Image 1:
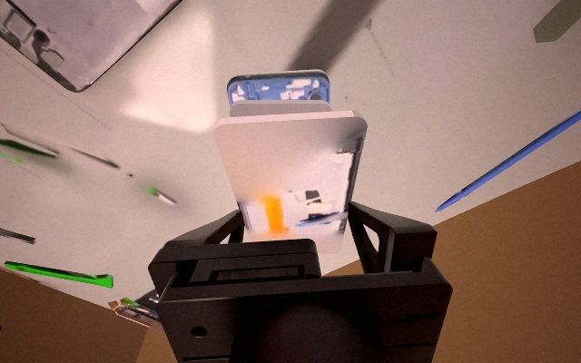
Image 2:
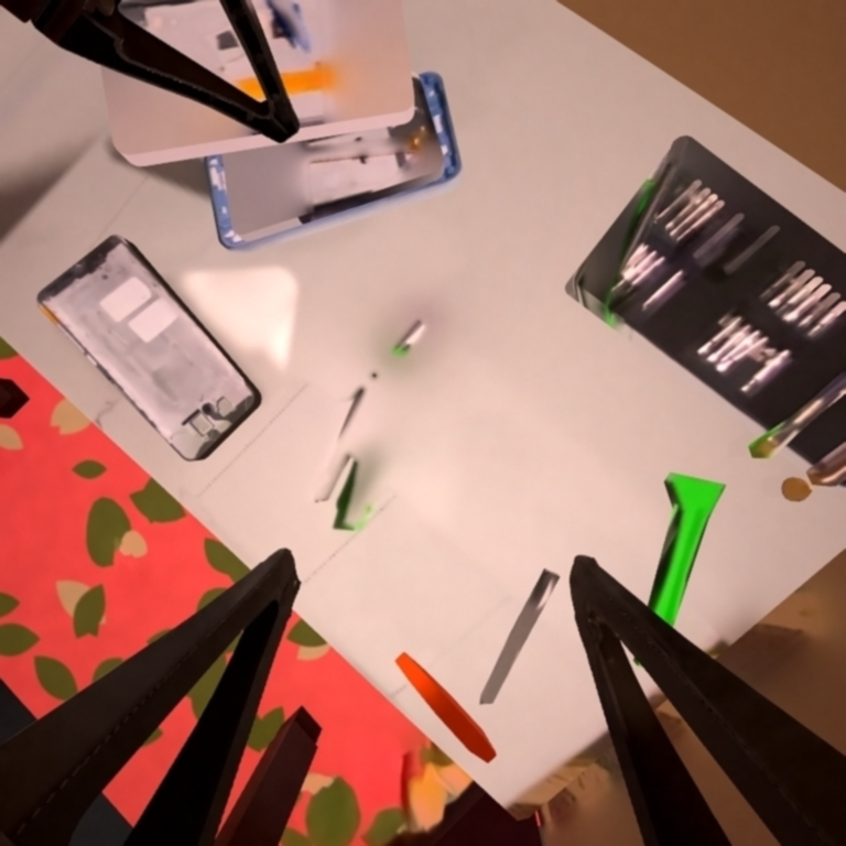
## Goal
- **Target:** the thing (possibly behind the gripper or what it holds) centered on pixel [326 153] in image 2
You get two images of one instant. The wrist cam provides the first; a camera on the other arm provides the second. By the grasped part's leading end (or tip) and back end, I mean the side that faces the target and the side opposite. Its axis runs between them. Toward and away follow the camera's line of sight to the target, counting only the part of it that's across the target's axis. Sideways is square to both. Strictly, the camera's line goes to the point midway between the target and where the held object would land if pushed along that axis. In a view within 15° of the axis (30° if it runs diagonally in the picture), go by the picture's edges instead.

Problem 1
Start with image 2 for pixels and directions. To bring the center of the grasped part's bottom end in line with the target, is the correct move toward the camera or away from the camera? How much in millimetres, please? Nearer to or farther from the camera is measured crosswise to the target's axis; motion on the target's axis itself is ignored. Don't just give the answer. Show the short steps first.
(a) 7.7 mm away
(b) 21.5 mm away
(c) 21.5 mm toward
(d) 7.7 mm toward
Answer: Image 2: leading end at [268, 73], target at [326, 153]
Image 1: leading end at [294, 202], target at [287, 179]
Let g be the gap along the axis, d the offset away from image 2's camera, and s the offset to the right in image 2
s ≈ -11.2 mm
In image 2 it looks 36.0 mm out along the axis: 0.74 g + 0.67 d + 0.02 s = 36.0
In image 1 it looks 4.9 mm across the axis (right is positive): 0.97 d + 0.23 s = 4.9
Solving: g = 42.0 mm, d = 7.7 mm
=> d
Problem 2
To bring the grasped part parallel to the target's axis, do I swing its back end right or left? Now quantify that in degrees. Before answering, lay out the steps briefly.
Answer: Leading end at [268, 73]
10 mm back along its center line: [258, 47]
If it were straight, that would be at [255, 47]
The difference has a component of 2.6 px right
At about 2.07 px/mm, that's 2.6 / 2.07 = 1.3 mm
Its back end leans asin(1.3 / 10) = 7° that way, so its leading end points left
=> left, 7°
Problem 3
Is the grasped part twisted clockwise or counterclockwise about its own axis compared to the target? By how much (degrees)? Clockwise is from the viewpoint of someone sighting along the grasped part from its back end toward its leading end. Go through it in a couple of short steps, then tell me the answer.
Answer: Across its leading end, its midline runs from [115, 95] to [411, 52]
Matched to the target, that would run from [115, 96] to [411, 52]
So it's rolled about 0°
=> 0°
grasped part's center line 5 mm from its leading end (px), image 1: [295, 208]
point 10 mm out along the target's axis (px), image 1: [287, 187]
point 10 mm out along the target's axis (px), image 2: [319, 137]
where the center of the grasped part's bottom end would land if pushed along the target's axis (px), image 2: [306, 151]
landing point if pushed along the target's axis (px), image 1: [292, 168]
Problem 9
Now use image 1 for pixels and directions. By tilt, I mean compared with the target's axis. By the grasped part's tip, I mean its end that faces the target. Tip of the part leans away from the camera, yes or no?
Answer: No
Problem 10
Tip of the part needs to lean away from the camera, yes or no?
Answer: Yes
